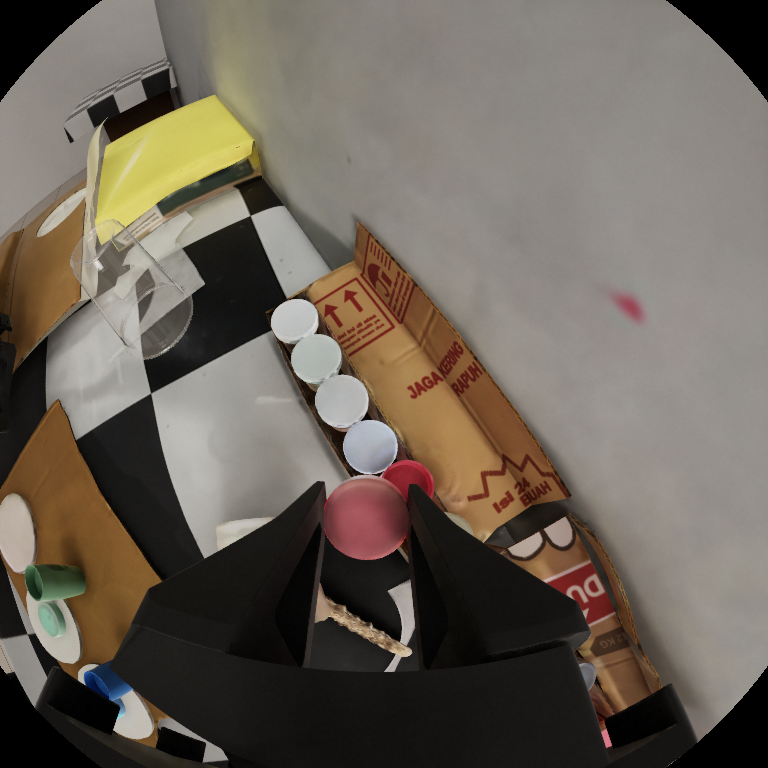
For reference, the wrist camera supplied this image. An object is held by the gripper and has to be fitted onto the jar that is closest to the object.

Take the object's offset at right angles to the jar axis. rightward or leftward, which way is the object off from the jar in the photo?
leftward
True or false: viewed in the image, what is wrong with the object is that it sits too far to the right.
False
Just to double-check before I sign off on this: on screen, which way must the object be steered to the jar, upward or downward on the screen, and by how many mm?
Upward, 12.3 mm
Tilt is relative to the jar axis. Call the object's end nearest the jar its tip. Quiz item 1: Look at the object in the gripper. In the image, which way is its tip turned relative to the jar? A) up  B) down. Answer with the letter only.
A
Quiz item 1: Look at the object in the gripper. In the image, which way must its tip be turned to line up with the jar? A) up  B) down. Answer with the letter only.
B
